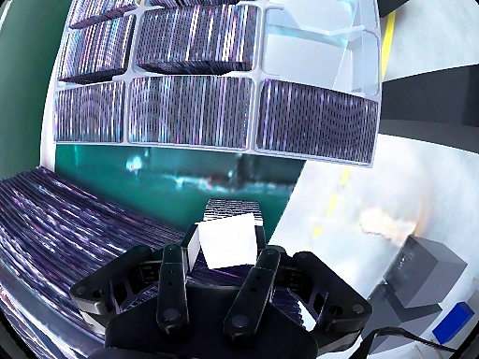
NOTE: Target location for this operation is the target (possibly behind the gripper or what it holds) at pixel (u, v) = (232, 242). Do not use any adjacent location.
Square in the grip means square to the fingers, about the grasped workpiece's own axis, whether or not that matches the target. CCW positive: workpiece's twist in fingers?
+13°

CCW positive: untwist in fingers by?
-13°

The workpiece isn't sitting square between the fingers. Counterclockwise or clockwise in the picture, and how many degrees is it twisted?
Counterclockwise, 13°

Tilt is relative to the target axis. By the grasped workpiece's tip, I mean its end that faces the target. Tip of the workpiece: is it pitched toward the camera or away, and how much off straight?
Away, 5°

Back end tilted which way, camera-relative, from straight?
Toward the camera.

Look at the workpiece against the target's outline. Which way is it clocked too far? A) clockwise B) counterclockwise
B

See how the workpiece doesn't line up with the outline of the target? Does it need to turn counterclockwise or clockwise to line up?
clockwise

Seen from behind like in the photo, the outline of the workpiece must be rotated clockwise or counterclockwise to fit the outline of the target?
clockwise

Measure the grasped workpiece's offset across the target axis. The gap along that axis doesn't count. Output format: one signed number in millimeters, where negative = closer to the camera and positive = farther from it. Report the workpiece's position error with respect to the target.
-3.2

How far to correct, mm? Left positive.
-2.4 mm
